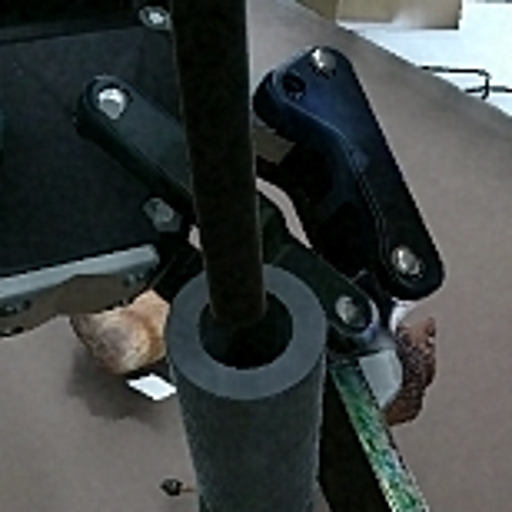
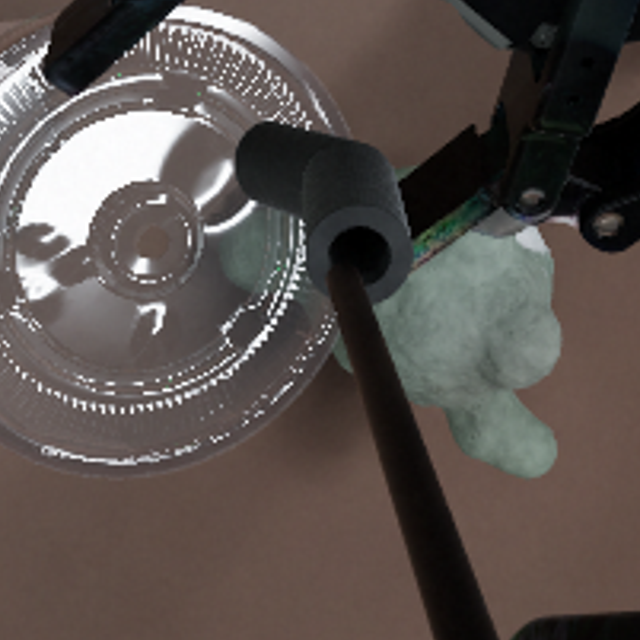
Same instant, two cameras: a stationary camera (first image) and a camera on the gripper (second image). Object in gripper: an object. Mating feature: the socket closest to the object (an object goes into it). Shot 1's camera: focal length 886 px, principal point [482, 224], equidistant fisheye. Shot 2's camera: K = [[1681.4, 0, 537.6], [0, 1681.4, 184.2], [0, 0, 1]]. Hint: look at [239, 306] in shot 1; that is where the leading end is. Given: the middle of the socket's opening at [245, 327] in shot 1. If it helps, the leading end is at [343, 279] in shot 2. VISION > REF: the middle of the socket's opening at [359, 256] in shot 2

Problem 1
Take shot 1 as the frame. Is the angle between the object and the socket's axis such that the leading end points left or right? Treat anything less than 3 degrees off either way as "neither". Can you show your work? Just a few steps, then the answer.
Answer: Leading end at [239, 306]
30 mm back along its center line: [213, 70]
If it were straight, that would be at [229, 88]
The difference has a component of 16.7 px left
At about 12.88 px/mm, that's 16.7 / 12.88 = 1.3 mm
Its back end leans asin(1.3 / 30) = 2° that way, so its leading end points right
Answer: neither

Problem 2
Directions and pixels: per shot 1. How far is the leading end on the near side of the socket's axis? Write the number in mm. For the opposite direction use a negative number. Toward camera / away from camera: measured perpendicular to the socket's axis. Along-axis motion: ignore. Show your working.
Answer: Shot 1: leading end at [239, 306], socket at [245, 327]
Shot 2: leading end at [343, 279], socket at [359, 256]
Let g be the gap along the axis, d the offset away from shot 1's camera, and s the offset to the right in shot 1
s ≈ -0.5 mm
In shot 1 it looks 2.2 mm out along the axis: 0.53 g + 0.85 d = 2.2
In shot 2 it looks -3.2 mm across the axis (right is positive): 0.96 d + 0.27 s = -3.2
Solving: g = 9.3 mm, d = -3.2 mm
Answer: 3.2

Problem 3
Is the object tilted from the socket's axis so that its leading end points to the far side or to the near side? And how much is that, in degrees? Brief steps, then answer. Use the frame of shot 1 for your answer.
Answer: If it were straight, the object would be seen about 33° from end-on
It's seen about 38° from end-on
Its back end leans 38 - 33 = 5° to the far side, so its leading end points to the near side
Answer: Near side, 5 degrees
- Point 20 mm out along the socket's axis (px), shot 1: [239, 215]
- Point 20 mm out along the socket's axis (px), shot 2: [365, 295]
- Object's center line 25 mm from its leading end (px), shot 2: [357, 321]
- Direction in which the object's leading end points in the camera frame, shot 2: [-0.20, -0.21, 0.96]
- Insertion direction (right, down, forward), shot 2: [-0.15, -0.27, 0.95]
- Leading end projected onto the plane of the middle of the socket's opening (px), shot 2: [341, 261]
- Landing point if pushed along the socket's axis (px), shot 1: [242, 351]

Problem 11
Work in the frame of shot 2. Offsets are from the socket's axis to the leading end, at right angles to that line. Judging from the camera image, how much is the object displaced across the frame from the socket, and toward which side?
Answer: 3.2 mm toward the left

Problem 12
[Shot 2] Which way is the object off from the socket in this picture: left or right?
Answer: left
